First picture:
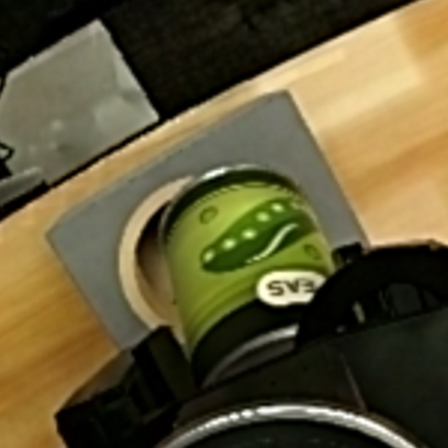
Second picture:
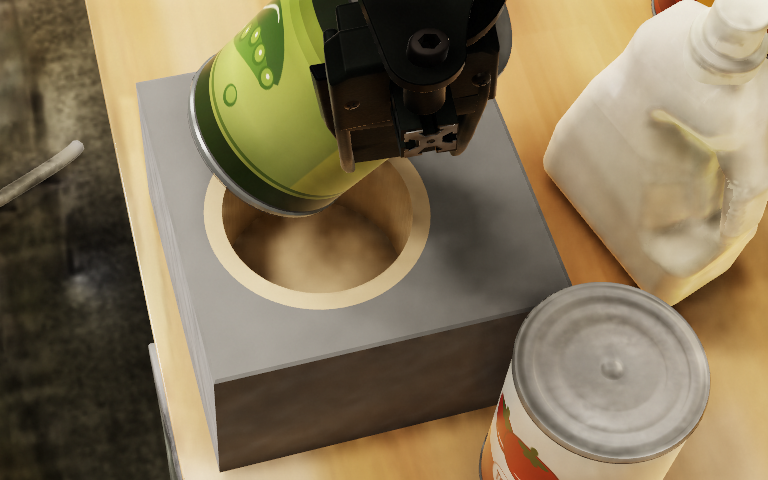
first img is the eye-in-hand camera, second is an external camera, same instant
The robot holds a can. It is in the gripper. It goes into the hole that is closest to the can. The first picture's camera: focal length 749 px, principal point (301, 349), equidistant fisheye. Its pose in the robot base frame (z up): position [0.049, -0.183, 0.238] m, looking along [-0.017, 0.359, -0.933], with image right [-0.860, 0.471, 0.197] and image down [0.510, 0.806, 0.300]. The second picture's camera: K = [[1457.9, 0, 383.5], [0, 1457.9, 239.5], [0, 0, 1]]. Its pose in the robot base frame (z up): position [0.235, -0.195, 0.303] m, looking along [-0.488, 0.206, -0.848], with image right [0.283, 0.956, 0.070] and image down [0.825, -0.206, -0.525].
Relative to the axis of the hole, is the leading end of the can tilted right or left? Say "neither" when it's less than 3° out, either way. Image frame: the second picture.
Left
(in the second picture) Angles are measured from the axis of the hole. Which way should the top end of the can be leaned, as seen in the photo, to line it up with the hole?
Left
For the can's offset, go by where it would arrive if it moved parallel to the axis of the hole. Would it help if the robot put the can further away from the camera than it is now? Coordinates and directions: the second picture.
No
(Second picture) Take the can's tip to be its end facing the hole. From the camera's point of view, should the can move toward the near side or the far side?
Toward the near side.
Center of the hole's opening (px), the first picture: (206, 262)
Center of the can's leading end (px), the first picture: (234, 224)
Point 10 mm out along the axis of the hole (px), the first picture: (209, 269)
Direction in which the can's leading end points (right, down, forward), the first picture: [-0.28, -0.75, 0.60]
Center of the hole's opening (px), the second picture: (317, 210)
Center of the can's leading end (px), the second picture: (268, 134)
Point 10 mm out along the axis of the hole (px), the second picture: (319, 186)
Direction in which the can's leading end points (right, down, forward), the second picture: [-0.60, 0.42, 0.68]
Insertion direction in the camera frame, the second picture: [-0.07, 0.53, 0.85]
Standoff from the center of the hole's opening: 1.63 cm
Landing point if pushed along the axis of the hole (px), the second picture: (268, 173)
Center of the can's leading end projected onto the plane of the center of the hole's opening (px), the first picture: (228, 216)
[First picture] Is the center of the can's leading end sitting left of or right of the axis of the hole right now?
Right
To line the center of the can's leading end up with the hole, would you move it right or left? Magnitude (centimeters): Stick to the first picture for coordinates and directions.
0.71 cm left
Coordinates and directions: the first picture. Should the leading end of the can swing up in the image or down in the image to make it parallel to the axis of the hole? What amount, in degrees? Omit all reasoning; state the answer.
32° down
